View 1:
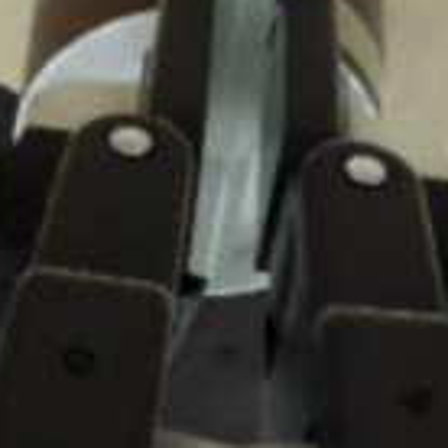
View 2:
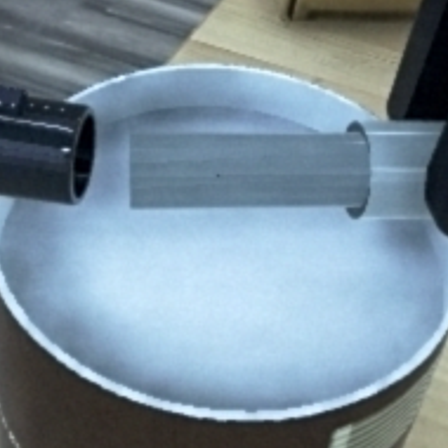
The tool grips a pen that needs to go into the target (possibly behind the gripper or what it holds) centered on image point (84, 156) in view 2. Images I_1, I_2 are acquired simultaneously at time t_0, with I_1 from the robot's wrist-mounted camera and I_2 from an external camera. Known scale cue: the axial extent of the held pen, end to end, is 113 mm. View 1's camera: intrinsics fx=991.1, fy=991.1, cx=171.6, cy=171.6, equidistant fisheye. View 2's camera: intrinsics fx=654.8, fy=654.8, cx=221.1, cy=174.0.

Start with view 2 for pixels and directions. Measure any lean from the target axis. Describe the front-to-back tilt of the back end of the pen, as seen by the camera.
Leaning away from the camera
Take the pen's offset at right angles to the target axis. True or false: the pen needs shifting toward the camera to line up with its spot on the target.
False
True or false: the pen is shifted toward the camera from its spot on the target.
True
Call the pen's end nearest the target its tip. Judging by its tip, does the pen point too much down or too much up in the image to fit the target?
down
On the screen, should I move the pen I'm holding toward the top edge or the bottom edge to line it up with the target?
top
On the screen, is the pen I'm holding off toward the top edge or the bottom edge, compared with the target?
bottom
